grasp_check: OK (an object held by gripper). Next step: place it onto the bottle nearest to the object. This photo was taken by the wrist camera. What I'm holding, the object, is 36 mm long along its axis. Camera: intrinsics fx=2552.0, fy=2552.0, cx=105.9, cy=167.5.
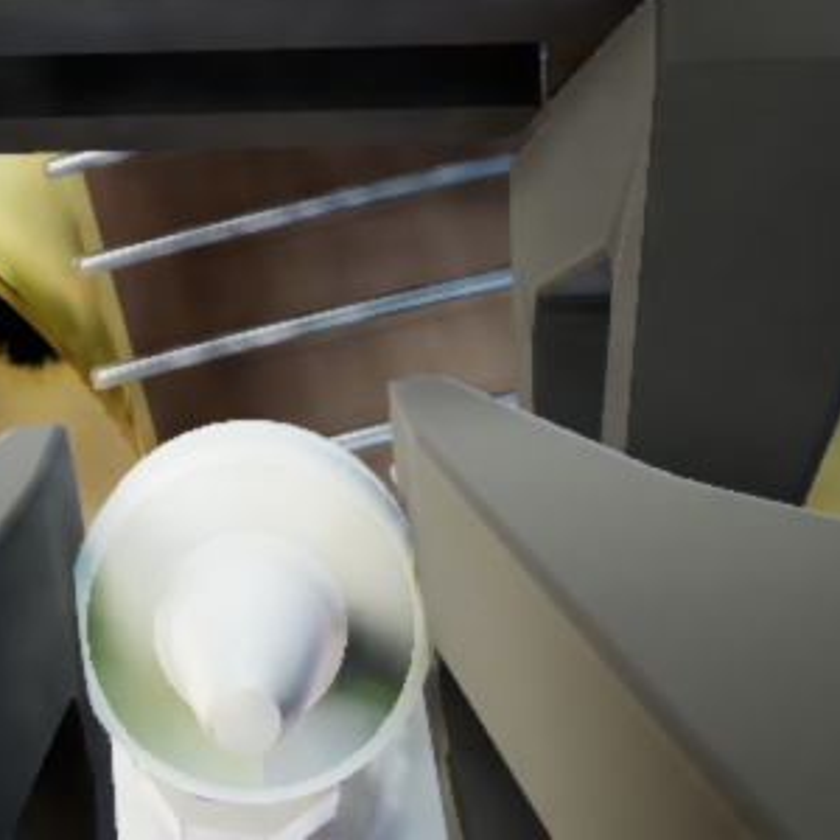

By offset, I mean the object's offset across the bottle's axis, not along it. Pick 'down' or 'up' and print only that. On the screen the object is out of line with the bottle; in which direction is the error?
up

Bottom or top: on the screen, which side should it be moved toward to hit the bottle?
bottom

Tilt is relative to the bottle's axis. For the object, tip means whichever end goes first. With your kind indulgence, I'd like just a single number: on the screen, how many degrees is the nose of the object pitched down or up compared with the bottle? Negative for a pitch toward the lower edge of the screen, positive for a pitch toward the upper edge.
+23°

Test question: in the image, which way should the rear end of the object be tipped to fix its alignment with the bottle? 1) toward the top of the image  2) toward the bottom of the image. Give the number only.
1

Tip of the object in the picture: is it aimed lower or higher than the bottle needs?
higher

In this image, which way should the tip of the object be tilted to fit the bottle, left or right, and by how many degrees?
Left, 2 degrees

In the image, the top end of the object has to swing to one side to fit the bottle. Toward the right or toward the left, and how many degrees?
Toward the right, 2°

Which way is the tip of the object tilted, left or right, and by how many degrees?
Right, 2 degrees
